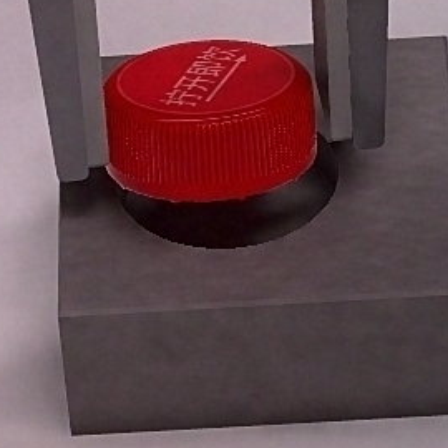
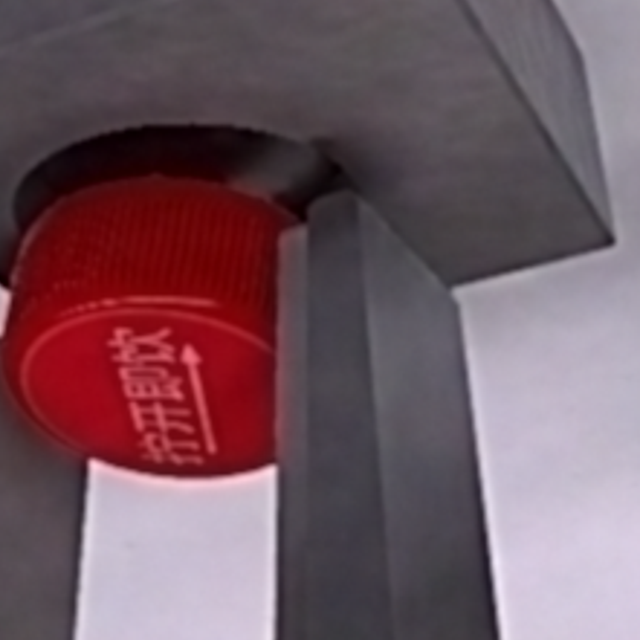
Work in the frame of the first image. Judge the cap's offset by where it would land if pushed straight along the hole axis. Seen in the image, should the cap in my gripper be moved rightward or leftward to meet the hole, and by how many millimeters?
Rightward, 2.0 mm
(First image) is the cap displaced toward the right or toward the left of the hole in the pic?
toward the left
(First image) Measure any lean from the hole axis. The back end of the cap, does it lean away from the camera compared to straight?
Yes
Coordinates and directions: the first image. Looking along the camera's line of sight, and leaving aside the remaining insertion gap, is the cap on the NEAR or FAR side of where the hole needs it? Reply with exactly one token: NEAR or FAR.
NEAR
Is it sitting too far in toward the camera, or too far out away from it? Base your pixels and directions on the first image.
Too far in toward the camera
